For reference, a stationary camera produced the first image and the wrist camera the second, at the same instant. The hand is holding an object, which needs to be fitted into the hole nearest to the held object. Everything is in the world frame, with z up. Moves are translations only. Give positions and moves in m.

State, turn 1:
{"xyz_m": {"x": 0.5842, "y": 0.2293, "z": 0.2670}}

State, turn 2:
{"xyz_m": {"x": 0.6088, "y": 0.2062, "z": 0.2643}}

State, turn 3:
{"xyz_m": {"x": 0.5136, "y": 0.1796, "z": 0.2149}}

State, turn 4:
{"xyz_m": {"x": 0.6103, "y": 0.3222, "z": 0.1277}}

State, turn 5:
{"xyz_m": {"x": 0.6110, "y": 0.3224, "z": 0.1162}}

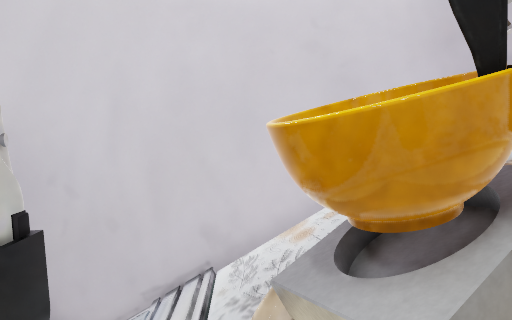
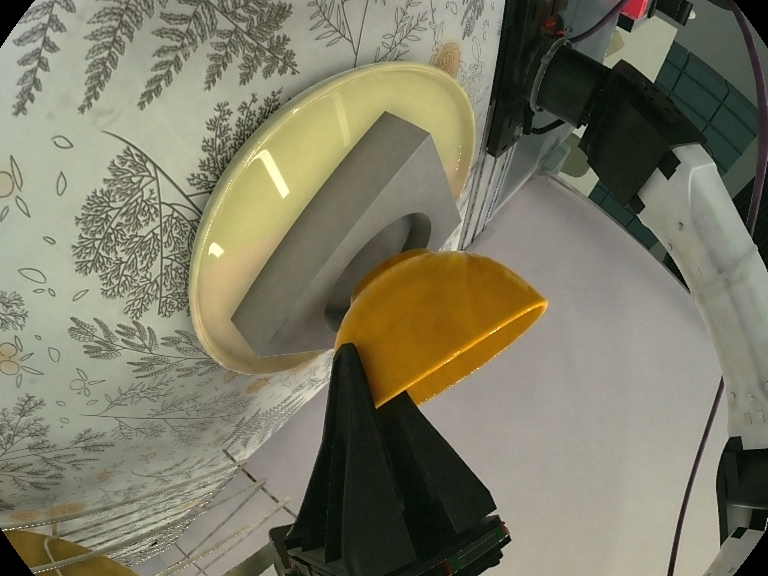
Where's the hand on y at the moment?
0.3224 m

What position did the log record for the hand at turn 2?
{"x": 0.6088, "y": 0.2062, "z": 0.2643}

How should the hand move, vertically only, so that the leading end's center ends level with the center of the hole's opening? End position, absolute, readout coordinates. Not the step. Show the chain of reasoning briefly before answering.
Now at {"x": 0.6110, "y": 0.3224, "z": 0.1162}
Move by {"x": 0.0000, "y": 0.0000, "z": -0.0100}
x: 0.6110 + 0.0000 = 0.6110
y: 0.3224 + 0.0000 = 0.3224
z: 0.1162 - 0.0100 = 0.1062
Answer: {"x": 0.6110, "y": 0.3224, "z": 0.1062}
